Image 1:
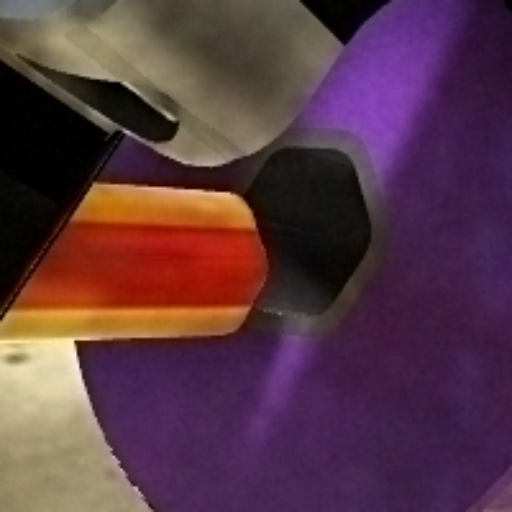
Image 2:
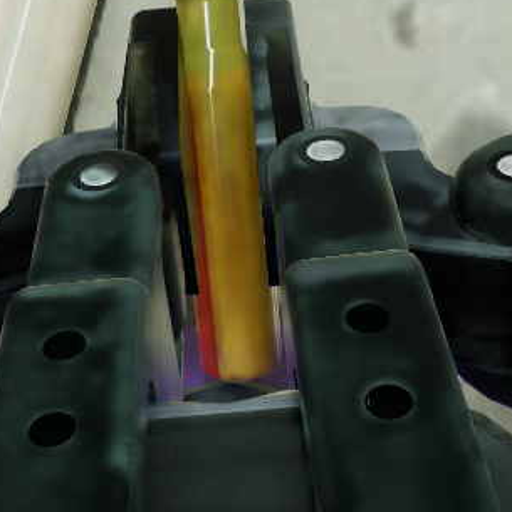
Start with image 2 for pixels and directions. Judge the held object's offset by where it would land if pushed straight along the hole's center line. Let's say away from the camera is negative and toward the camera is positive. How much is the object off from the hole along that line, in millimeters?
-4.6 mm
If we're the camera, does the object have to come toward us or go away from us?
toward us
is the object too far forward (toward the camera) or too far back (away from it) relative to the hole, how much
too far back, 4.6 mm
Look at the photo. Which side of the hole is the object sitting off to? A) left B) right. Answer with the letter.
B
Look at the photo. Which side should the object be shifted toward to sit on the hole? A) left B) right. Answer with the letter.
A
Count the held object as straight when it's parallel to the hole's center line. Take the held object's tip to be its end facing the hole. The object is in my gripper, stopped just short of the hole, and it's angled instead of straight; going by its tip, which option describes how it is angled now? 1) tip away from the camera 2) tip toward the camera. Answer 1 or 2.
2
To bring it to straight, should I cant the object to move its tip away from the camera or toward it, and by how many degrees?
Tip away from the camera, 7°
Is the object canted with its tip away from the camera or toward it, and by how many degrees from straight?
Tip toward the camera, 7°
